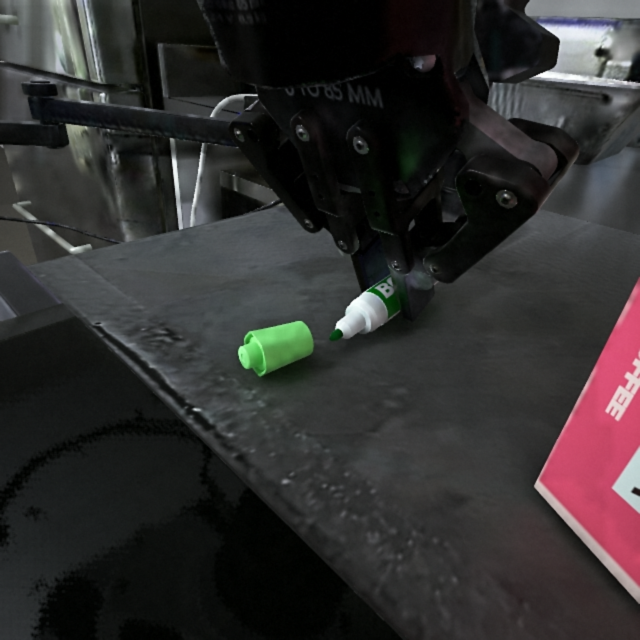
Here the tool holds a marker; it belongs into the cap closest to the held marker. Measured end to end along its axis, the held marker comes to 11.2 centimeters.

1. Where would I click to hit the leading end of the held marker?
(330, 339)
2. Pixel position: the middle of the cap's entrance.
(303, 338)
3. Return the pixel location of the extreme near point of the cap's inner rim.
(311, 335)
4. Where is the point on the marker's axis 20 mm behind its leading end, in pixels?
(359, 318)
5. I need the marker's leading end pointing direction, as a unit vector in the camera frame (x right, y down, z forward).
[-0.68, 0.45, -0.58]
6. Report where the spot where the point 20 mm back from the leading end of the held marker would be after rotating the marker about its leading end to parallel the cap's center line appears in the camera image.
(365, 327)
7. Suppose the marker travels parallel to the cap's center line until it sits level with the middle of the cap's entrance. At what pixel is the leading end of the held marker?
(307, 347)
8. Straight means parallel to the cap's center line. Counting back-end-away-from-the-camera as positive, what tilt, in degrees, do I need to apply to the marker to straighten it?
-5 degrees
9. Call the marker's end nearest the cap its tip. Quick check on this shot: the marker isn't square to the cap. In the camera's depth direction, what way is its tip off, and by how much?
Toward the camera, 5°
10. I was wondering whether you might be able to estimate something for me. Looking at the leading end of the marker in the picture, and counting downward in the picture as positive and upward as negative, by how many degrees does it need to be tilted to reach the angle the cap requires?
-14°
